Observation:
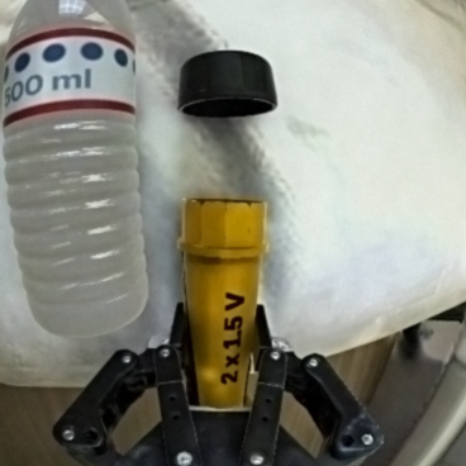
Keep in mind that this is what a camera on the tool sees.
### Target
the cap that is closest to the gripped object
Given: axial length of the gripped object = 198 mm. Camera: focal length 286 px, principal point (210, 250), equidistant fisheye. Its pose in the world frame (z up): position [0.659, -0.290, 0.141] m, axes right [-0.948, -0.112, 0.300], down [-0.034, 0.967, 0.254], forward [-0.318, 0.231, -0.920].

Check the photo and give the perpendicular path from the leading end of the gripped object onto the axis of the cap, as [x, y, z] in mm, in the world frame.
[-1.8, -0.3, 5.1]
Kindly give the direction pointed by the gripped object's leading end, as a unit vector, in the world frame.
[0.07, -1.00, -0.04]
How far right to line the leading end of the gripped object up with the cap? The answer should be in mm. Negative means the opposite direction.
4
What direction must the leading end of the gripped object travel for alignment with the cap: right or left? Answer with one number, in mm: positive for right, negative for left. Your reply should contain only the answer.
4
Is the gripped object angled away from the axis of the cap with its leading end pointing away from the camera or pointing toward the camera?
Away
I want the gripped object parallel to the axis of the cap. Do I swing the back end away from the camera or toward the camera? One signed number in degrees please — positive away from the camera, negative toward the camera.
4
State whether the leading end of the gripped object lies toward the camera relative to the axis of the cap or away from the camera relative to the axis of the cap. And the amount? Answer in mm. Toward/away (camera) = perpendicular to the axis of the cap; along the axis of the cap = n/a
Unclear from this view: probably between 7 mm toward and 7 mm away. A closer look or another angle would help.
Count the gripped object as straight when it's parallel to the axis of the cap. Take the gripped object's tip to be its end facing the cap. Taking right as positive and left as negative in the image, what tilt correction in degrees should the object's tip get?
-4°
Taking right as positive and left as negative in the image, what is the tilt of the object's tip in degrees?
4°
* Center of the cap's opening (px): (227, 109)
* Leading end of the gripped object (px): (224, 200)
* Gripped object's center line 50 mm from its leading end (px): (221, 288)
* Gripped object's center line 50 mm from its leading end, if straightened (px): (227, 286)
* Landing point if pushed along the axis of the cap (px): (220, 110)
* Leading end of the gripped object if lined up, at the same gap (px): (231, 201)
